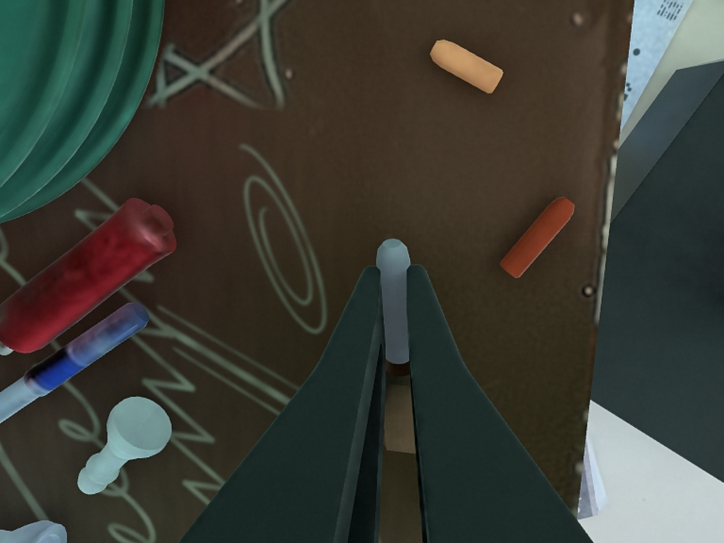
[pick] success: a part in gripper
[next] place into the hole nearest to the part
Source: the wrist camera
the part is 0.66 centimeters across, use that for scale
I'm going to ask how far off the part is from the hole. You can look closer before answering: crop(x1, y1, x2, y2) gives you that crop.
crop(300, 230, 470, 400)
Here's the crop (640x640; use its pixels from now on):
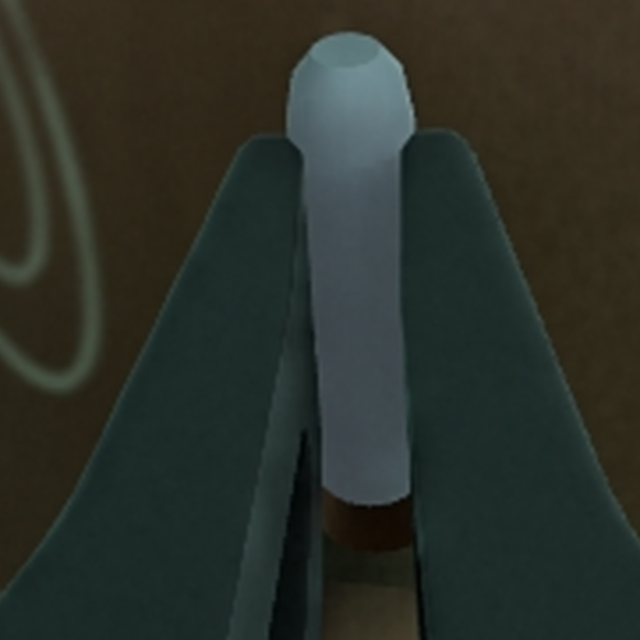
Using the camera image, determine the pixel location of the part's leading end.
(372, 473)
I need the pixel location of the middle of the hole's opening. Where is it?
(378, 503)
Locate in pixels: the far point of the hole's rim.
(375, 455)
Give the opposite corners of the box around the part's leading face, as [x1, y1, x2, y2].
[314, 436, 430, 511]
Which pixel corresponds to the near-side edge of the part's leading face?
(374, 511)
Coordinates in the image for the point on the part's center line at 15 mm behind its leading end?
(358, 259)
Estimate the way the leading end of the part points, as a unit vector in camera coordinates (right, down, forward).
[0.08, 0.85, 0.53]
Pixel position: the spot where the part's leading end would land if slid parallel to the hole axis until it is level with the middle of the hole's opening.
(374, 501)
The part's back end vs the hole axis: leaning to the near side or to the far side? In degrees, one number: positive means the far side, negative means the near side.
7
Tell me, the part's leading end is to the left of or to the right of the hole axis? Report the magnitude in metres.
0.0002 m left
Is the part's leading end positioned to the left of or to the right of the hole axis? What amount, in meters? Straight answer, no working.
0.0002 m left
